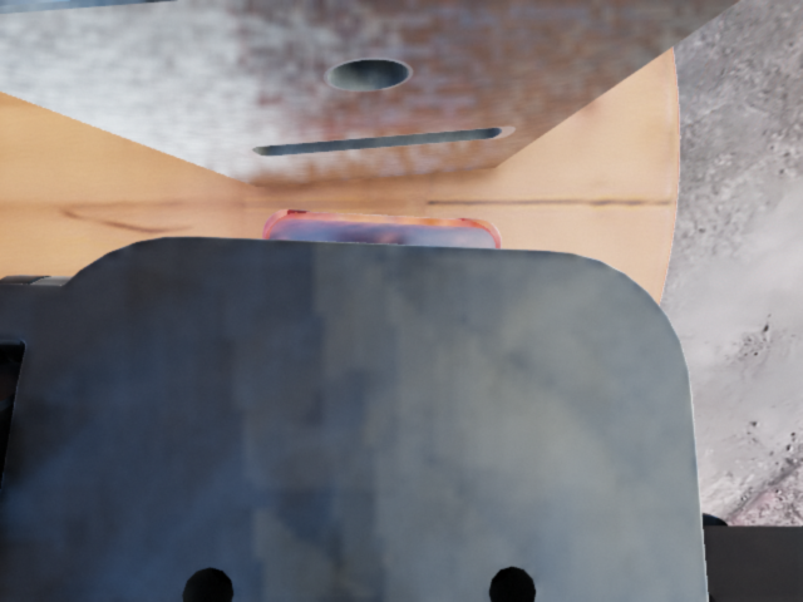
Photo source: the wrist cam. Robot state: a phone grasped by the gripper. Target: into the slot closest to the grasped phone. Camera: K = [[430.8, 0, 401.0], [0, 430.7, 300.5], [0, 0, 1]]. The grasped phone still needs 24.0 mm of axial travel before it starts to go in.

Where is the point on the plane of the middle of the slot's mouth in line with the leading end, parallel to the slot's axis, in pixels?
[379, 139]
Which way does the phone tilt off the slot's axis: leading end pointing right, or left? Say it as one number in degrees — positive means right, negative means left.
7
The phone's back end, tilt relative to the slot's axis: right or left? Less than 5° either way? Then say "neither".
left
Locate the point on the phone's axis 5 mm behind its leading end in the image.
[384, 229]
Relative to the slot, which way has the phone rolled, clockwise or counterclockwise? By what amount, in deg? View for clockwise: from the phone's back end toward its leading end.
2° clockwise
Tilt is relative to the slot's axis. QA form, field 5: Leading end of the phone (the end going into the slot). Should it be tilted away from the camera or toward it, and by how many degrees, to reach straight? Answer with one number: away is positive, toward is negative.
-2°
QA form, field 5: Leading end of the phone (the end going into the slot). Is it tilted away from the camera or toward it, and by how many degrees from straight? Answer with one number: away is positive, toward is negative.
2°
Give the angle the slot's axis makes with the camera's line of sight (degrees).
78
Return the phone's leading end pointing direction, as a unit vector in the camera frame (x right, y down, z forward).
[0.05, -0.99, -0.11]
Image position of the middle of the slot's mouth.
[378, 142]
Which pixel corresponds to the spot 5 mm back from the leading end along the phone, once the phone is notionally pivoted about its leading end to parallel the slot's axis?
[386, 229]
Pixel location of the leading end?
[385, 214]
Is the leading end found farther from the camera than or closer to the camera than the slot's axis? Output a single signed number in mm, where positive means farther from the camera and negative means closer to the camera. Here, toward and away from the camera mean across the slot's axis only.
-5
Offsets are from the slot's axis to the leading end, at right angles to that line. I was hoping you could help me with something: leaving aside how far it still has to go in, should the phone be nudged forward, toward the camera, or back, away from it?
back
